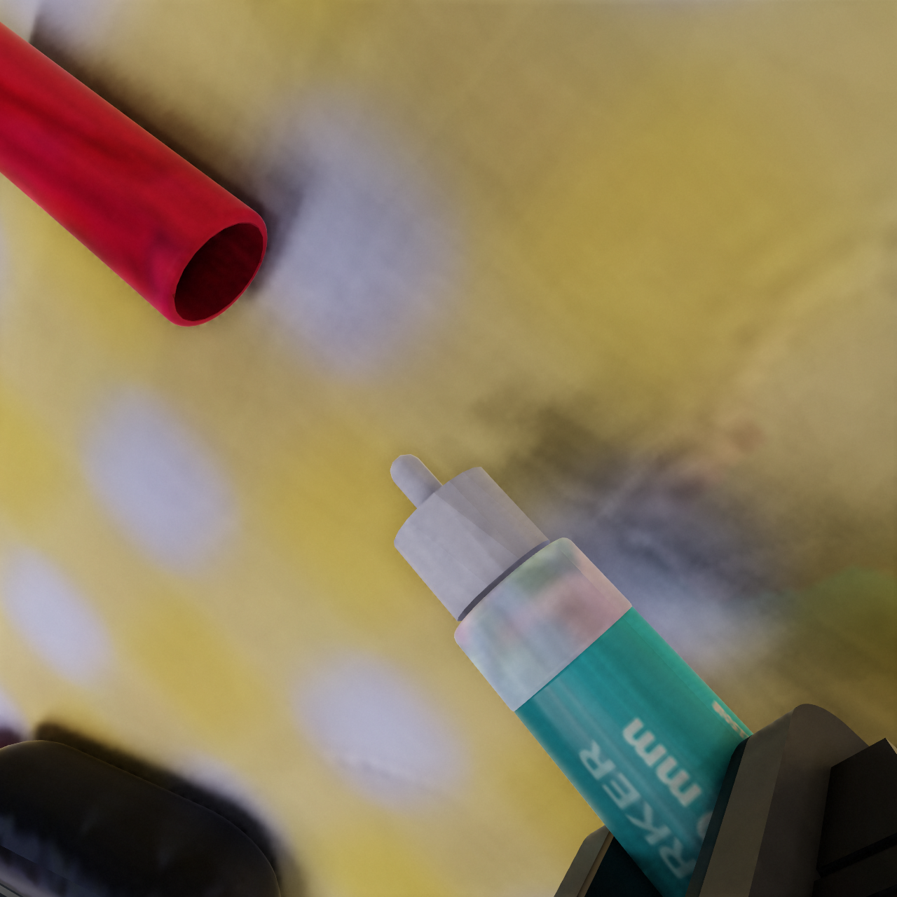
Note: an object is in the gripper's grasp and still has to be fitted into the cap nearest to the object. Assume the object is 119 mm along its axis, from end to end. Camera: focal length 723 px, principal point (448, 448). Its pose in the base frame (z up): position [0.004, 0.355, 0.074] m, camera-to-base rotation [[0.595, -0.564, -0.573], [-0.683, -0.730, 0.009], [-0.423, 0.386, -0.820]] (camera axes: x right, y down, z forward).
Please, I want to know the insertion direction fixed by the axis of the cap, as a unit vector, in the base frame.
[-0.17, 0.99, 0.00]
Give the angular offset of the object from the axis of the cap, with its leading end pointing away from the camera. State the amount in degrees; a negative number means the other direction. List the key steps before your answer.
If it were straight, the object would be seen about 81° from end-on
It's seen about 71° from end-on
Its tail end leans 81 - 71 = 10° towards the camera, so its leading end points away from the camera
Answer: 10
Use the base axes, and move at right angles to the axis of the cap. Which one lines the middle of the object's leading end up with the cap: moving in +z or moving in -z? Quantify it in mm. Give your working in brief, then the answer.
Move down in the image ≈ -3.8 mm, along [-0.79, -0.14, 0.59]
Move away from the camera ≈ 3.0 mm, along [-0.58, -0.10, -0.81]
z: -3.8 × 0.59 + 3.0 × -0.81 = -4.7 mm
Answer: 4.7 mm -z
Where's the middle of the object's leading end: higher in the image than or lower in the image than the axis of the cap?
Lower
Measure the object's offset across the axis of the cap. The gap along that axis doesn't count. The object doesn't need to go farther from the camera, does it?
Yes, it does.
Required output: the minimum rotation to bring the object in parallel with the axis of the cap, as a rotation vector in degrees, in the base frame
[14, 2, 0]
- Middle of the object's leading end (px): (396, 459)
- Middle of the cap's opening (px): (219, 272)
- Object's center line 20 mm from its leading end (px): (521, 600)
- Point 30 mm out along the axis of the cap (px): (417, 431)
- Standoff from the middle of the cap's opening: 30.6 mm
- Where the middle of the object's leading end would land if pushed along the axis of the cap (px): (188, 289)
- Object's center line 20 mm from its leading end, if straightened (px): (542, 577)
